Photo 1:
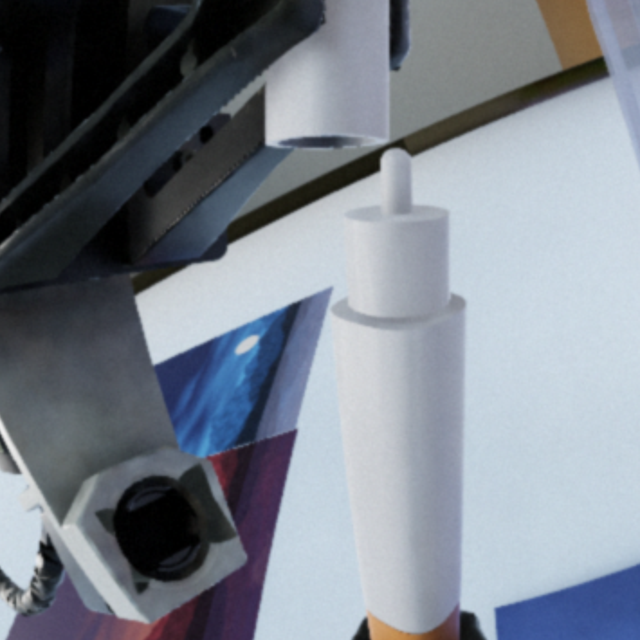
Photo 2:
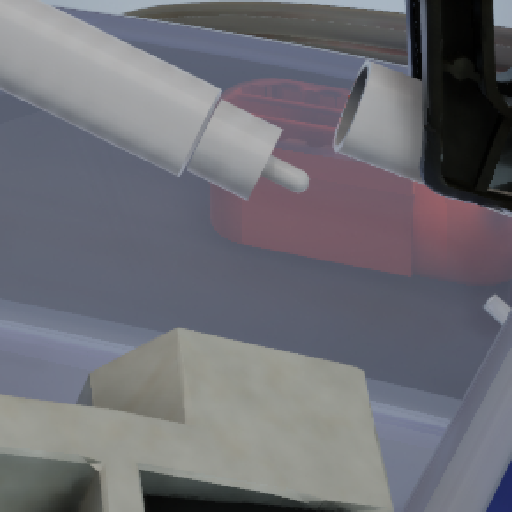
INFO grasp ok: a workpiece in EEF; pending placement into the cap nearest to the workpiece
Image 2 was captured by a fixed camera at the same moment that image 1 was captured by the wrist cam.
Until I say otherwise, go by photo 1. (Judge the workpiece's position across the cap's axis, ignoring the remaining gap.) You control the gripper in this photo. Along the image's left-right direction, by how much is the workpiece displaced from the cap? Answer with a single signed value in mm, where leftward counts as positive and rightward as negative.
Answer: -7.1 mm
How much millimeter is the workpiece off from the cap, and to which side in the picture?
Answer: 7.1 mm to the right
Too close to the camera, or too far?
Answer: Too close.
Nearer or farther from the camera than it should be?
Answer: nearer
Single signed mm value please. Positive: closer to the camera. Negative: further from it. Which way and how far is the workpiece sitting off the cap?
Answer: 9.5
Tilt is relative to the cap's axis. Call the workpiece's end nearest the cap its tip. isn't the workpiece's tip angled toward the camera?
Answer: yes
